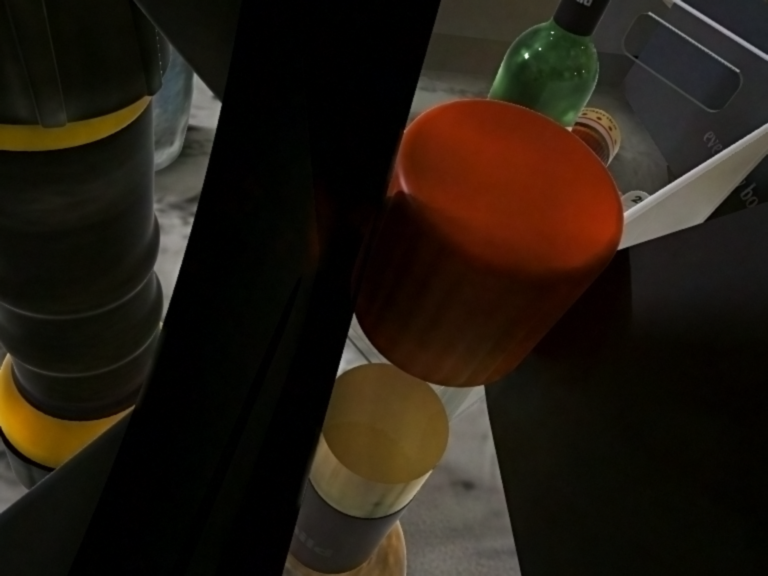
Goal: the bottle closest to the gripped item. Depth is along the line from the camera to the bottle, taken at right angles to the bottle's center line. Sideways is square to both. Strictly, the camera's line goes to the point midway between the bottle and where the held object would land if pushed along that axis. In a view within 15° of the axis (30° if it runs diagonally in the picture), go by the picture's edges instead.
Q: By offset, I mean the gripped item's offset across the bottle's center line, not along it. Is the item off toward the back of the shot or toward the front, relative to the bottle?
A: Toward the back

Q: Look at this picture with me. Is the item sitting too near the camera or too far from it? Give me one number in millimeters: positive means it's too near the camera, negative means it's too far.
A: -2.4 mm

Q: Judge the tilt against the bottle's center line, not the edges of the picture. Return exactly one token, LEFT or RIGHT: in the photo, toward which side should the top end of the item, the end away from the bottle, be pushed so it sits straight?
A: LEFT

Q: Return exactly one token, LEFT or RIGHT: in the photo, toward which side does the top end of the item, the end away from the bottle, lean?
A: RIGHT

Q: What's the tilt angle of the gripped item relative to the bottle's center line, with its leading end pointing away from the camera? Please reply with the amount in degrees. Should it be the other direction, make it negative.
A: 5

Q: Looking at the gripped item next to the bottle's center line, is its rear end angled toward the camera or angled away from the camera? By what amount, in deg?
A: toward, 5°

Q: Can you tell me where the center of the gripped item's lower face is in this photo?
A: (444, 299)

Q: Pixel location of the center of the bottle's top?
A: (385, 419)

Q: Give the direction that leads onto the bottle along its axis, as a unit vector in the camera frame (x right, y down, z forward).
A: [-0.24, 0.62, 0.75]

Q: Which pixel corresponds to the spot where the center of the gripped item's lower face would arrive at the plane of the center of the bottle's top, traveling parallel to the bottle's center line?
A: (389, 406)
